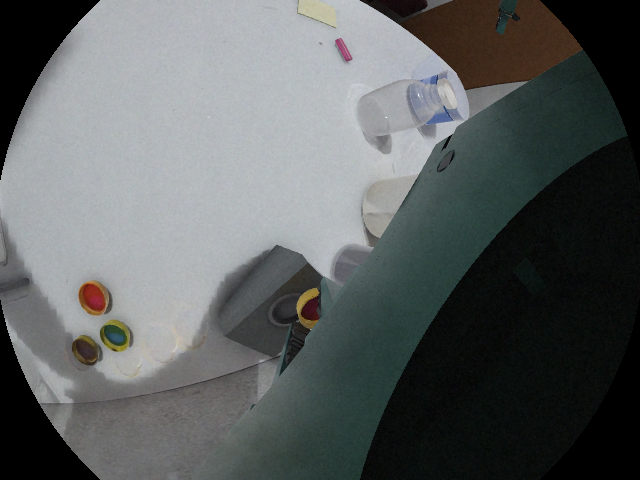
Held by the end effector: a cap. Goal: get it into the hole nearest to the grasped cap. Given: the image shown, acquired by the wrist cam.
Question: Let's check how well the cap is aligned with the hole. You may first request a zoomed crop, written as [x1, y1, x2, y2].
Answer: [210, 220, 360, 370]
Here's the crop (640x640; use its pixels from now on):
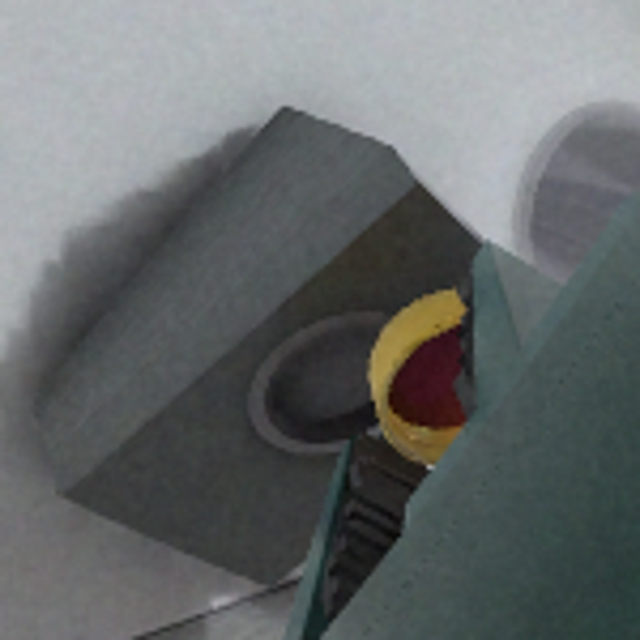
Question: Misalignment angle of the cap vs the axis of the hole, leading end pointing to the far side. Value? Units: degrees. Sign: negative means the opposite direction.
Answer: 11.4
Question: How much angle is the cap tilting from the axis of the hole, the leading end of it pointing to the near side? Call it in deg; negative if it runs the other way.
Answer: -11.4
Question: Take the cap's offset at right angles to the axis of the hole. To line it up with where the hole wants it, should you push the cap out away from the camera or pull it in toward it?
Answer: Push out
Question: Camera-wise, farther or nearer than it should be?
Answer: Nearer
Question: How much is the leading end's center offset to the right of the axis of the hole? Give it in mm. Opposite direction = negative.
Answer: 17
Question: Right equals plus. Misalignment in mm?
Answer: 17 mm
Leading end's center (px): x=447, y=357
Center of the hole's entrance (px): x=341, y=387
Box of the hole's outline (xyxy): [264, 325, 415, 443]
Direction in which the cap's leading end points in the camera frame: [-0.33, -0.28, 0.90]
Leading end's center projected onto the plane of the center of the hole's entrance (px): x=401, y=286
